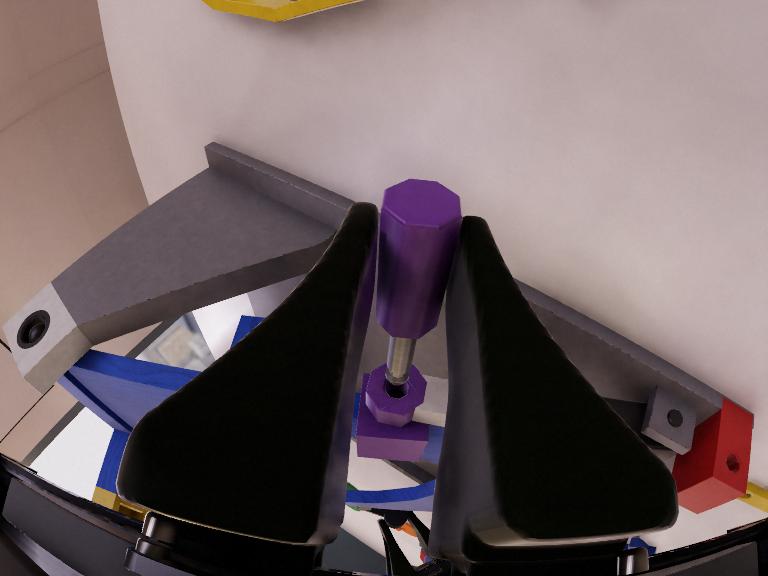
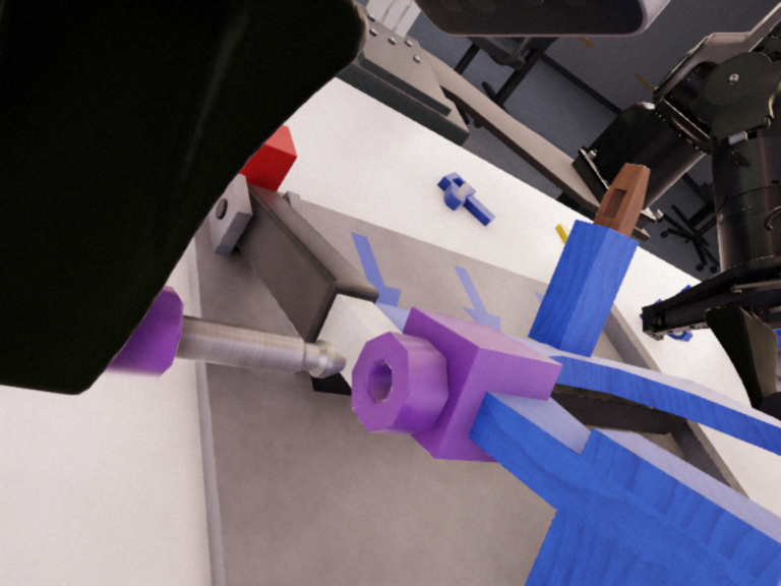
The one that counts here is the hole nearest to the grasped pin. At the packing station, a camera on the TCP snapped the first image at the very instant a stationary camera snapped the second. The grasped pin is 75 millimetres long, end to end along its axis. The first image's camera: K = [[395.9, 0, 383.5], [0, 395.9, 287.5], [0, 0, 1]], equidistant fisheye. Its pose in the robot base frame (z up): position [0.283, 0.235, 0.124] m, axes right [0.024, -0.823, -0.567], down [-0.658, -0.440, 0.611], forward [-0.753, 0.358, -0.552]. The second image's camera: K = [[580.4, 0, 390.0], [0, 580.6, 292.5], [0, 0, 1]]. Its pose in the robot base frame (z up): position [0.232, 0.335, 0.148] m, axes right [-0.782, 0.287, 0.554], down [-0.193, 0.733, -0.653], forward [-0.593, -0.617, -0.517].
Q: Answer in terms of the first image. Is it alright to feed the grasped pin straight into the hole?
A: Not yet. Move the grasped pin 1 mm to the right and 4 mm away from the viewer. Then guide it straight in.
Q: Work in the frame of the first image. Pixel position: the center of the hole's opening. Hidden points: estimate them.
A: [397, 387]
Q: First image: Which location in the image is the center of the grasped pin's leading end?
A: [396, 380]
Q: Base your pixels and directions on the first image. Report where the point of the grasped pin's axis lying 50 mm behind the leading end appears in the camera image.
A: [411, 284]
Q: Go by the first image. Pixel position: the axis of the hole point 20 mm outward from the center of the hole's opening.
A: [400, 359]
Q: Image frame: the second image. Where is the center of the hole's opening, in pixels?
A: [378, 380]
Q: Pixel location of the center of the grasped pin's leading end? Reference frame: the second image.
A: [342, 362]
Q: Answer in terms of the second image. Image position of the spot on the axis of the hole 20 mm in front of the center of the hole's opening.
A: [302, 372]
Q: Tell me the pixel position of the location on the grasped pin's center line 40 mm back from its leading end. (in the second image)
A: [154, 332]
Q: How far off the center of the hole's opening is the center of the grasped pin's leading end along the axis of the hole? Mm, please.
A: 12 mm
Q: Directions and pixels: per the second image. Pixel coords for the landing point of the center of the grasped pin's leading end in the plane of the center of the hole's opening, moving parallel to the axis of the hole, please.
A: [385, 367]
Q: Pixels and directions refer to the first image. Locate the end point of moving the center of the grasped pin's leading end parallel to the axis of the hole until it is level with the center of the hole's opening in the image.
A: [394, 395]
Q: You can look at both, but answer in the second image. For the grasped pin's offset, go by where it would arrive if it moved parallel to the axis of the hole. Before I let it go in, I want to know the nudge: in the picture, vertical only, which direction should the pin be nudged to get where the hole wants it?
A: Down
